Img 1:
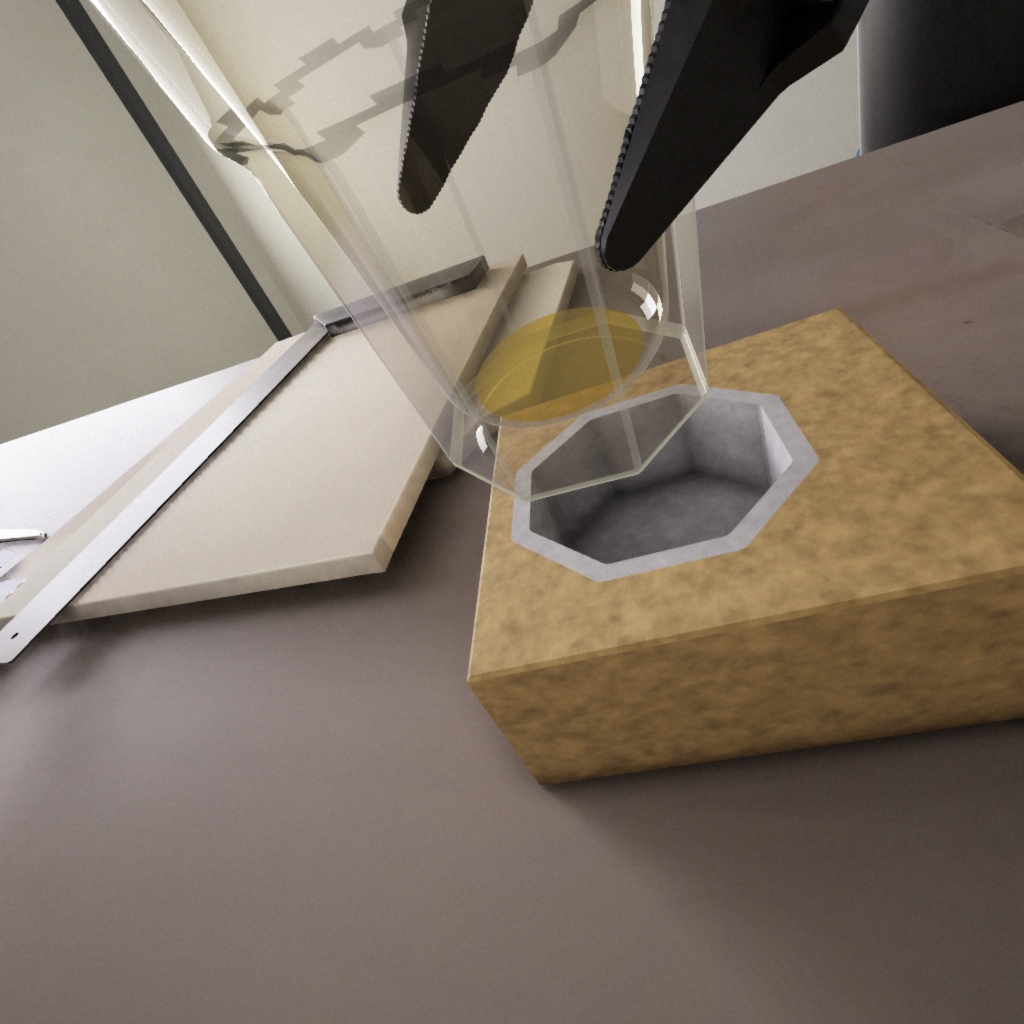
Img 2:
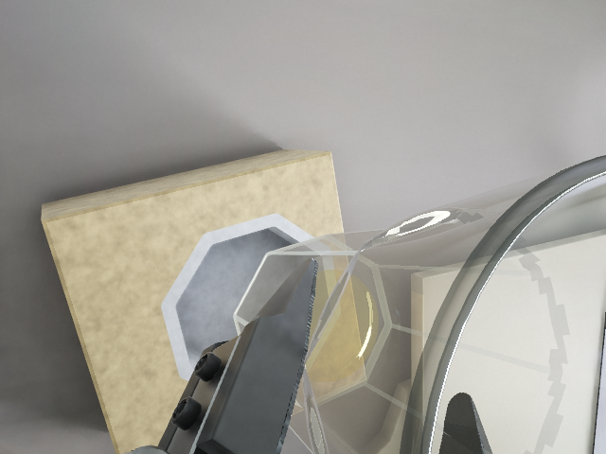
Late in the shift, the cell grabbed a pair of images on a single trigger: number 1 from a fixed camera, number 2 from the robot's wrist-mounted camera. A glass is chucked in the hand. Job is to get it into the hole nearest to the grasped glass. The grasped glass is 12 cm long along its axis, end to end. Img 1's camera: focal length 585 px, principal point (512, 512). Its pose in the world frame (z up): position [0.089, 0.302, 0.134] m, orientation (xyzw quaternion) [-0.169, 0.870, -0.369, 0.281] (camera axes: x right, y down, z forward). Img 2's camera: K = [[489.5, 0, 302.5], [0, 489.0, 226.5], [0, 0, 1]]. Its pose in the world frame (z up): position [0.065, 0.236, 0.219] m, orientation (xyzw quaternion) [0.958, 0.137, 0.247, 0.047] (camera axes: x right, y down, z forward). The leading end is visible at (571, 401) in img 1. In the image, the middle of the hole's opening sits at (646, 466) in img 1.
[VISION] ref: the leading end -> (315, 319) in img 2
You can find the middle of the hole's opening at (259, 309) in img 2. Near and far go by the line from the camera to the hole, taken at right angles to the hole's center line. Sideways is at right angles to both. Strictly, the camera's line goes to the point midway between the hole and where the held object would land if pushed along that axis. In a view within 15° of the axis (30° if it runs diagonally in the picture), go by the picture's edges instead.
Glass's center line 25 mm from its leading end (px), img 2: (347, 332)
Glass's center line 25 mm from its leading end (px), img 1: (539, 312)
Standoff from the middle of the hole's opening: 23.7 mm
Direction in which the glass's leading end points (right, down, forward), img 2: [-0.40, 0.01, 0.92]
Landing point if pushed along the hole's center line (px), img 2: (287, 301)
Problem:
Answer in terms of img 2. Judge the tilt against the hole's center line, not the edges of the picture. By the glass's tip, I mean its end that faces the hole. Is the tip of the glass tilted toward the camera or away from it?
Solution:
away
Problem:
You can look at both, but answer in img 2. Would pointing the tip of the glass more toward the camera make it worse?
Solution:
No
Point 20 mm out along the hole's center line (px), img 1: (626, 400)
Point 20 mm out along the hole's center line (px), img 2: (280, 325)
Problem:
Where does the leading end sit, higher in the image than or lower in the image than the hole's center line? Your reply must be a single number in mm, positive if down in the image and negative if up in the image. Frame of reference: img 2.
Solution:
-9.2
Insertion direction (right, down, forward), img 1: [0.36, 0.74, 0.57]
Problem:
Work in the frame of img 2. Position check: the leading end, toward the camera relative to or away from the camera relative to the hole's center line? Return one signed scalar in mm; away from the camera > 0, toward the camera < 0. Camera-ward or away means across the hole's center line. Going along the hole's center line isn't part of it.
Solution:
8.6
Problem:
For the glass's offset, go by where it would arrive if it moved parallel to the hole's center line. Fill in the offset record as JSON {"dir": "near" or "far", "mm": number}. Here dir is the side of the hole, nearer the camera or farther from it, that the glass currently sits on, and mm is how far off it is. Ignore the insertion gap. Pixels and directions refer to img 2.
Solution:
{"dir": "far", "mm": 8.6}
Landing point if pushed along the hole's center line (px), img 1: (598, 477)
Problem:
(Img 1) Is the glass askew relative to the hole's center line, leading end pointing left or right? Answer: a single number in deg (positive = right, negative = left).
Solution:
-1
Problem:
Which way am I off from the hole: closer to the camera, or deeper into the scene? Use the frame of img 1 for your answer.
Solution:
Deeper into the scene.
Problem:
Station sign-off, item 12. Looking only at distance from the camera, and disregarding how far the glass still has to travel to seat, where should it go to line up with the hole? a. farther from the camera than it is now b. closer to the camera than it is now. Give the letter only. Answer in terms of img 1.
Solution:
b
